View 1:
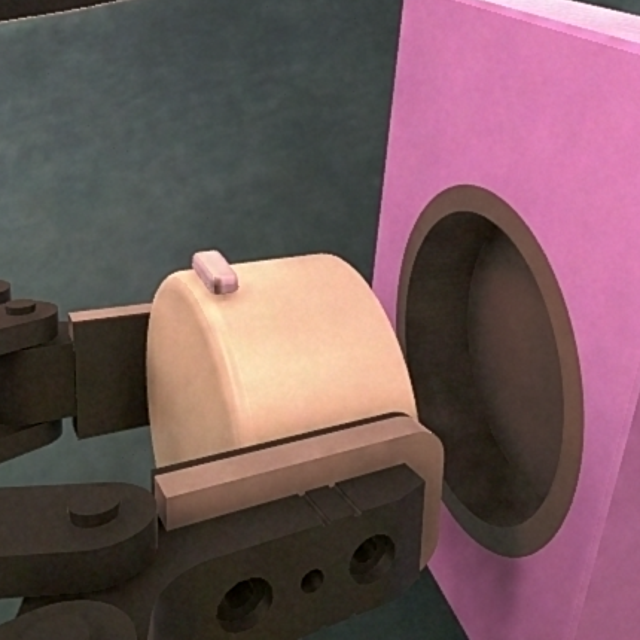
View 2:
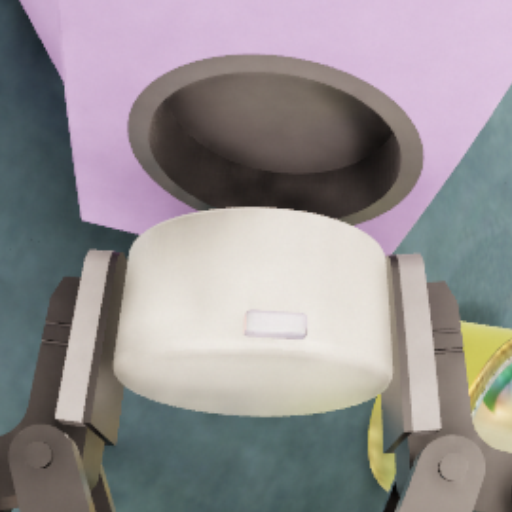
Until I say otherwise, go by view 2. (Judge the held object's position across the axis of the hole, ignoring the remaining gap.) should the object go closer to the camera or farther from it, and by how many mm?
closer to the camera, 4 mm
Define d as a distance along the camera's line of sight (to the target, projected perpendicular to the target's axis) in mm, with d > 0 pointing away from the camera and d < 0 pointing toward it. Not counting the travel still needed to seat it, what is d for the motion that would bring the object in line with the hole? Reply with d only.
-4
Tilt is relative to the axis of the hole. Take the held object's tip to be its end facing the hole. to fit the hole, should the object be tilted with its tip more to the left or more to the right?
right
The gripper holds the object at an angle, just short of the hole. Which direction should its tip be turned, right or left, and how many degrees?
Right, 7 degrees
